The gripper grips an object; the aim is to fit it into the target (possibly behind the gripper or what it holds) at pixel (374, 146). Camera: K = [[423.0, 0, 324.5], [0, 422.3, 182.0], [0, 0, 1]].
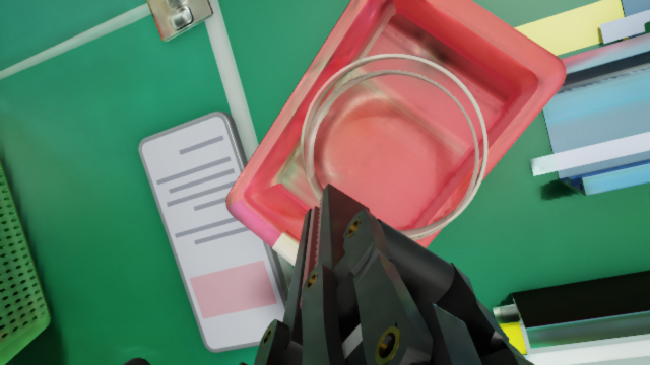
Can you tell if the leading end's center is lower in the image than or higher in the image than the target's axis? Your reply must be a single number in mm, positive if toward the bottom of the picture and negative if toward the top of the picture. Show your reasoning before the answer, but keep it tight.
Leading end at [390, 154], target at [374, 146]
Gap along the axis ≈ 10.9 mm
Pushed straight in, it lands at [393, 152]
Its miss has a component of 5.6 px toward the bottom of the picture
Scale that way ≈ 2.12 px/mm
Offset = 5.6 / 2.12 = 2.6 mm
Answer: 2.6
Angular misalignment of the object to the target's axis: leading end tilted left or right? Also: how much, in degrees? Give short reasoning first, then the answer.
Leading end at [390, 154]
10 mm back along its center line: [386, 157]
If it were straight, that would be at [388, 156]
The difference has a component of 1.4 px left
At about 2.37 px/mm, that's 1.4 / 2.37 = 0.6 mm
Its rear end leans asin(0.6 / 10) = 3° that way, so its leading end points right
Answer: Right, 3°
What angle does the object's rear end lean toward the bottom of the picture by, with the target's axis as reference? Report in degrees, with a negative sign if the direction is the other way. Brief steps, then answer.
Leading end at [390, 154]
10 mm back along its center line: [386, 157]
If it were straight, that would be at [388, 156]
The difference has a component of 1.1 px toward the bottom of the picture
At about 2.36 px/mm, that's 1.1 / 2.36 = 0.5 mm
Its rear end leans asin(0.5 / 10) = 3° that way, so its leading end points toward the top of the picture
Answer: 3
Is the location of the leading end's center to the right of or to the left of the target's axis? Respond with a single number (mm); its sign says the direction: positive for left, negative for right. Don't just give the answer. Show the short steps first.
Leading end at [390, 154], target at [374, 146]
Gap along the axis ≈ 10.9 mm
Pushed straight in, it lands at [393, 152]
Its miss has a component of 19.4 px right
Scale that way ≈ 2.12 px/mm
Offset = 19.4 / 2.12 = 9.2 mm
Answer: -9.2
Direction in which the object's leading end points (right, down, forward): [0.32, -0.19, 0.93]
